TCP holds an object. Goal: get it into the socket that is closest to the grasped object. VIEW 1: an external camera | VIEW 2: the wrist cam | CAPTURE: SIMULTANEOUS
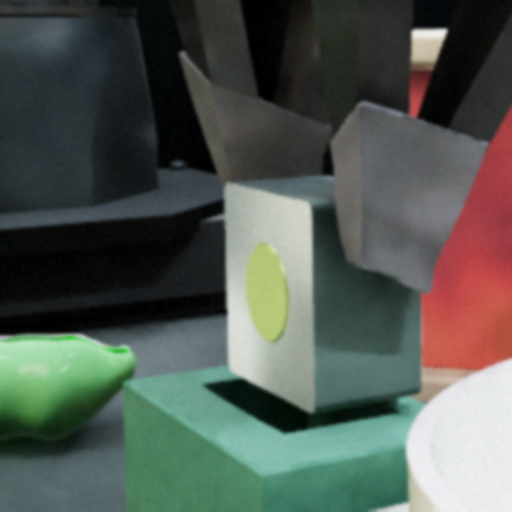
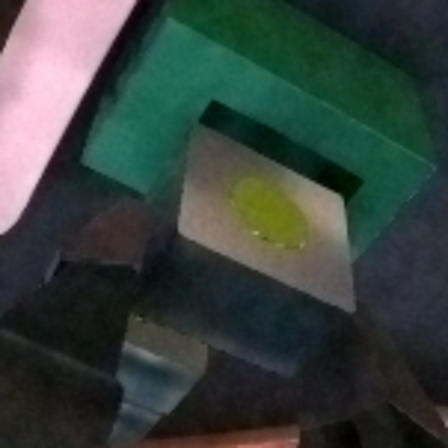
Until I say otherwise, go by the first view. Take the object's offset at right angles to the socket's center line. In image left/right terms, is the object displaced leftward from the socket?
No
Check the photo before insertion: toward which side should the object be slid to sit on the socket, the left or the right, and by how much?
The left, 5 mm
